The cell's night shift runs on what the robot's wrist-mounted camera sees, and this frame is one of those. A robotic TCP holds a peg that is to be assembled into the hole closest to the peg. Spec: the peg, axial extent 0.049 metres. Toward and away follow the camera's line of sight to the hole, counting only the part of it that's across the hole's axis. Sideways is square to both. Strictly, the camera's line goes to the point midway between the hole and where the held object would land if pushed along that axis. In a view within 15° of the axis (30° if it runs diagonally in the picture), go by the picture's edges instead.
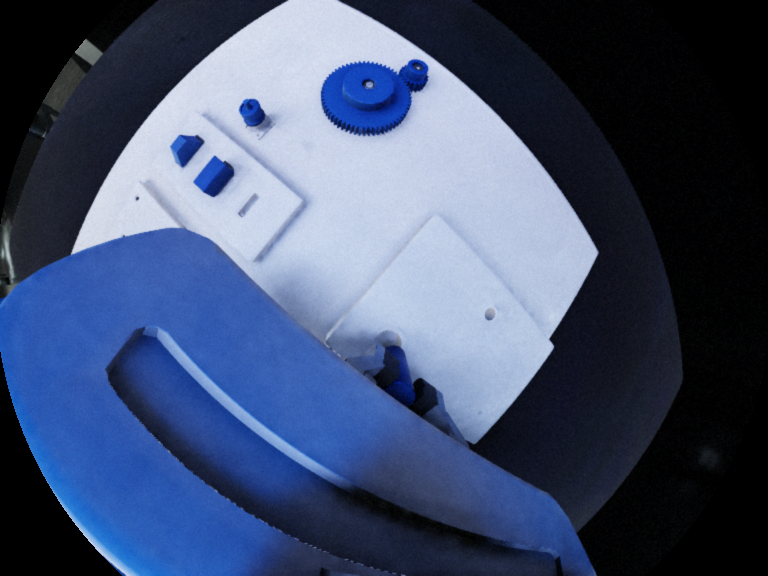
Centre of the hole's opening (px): (388, 343)
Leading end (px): (392, 356)
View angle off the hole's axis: 20.9 deg
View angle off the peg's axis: 22.5 deg
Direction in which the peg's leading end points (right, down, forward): [-0.02, -0.13, 0.99]
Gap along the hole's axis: 2.6 mm
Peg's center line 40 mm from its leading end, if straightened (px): (409, 385)
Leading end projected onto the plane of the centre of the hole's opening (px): (392, 355)
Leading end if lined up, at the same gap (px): (388, 344)
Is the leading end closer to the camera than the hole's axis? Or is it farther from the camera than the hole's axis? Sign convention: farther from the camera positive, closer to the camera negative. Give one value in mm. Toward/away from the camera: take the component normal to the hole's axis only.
8.3
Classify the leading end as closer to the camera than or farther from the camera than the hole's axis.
Farther
